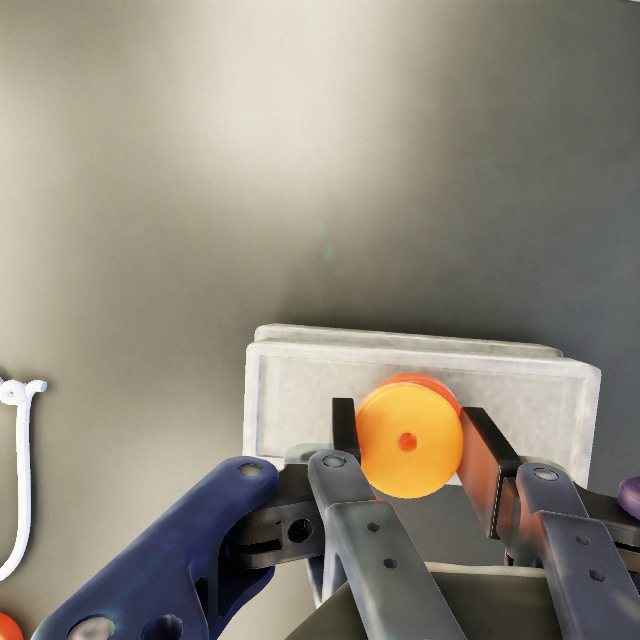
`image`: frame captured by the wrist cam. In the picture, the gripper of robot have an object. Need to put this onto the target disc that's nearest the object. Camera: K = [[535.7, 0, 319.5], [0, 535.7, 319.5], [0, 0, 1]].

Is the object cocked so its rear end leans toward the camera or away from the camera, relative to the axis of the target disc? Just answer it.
toward
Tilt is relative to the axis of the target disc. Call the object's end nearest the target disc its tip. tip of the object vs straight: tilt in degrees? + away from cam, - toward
+8.2°
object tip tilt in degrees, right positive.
-7.2
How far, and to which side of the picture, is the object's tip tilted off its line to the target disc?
7.2° to the left
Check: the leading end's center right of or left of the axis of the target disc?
left
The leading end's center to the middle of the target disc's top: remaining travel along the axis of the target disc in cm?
1.10 cm
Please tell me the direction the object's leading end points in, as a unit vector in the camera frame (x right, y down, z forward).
[0.00, 0.03, 1.00]
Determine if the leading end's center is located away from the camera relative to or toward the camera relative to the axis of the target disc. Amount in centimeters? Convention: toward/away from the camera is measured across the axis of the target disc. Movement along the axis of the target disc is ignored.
toward, 0.24 cm
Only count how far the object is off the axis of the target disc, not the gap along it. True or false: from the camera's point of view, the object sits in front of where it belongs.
True
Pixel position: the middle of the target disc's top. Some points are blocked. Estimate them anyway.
[414, 428]
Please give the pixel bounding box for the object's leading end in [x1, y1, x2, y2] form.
[349, 382, 455, 488]
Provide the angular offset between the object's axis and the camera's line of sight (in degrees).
13.3°
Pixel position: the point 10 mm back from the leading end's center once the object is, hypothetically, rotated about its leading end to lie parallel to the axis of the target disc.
[404, 446]
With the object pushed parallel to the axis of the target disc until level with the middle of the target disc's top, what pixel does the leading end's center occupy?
[400, 423]
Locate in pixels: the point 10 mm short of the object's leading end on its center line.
[407, 441]
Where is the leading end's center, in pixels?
[402, 435]
